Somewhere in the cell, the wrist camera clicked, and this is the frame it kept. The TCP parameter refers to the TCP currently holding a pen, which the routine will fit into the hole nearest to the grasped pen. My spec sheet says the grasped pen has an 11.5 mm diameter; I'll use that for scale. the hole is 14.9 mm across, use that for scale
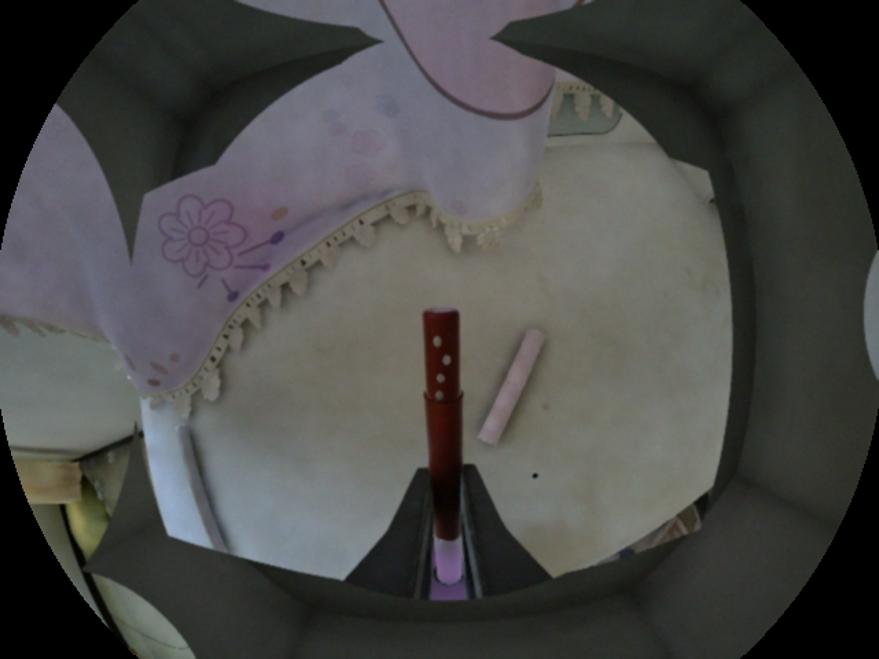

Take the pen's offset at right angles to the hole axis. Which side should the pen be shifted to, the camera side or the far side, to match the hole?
The far side, 2.0 mm.
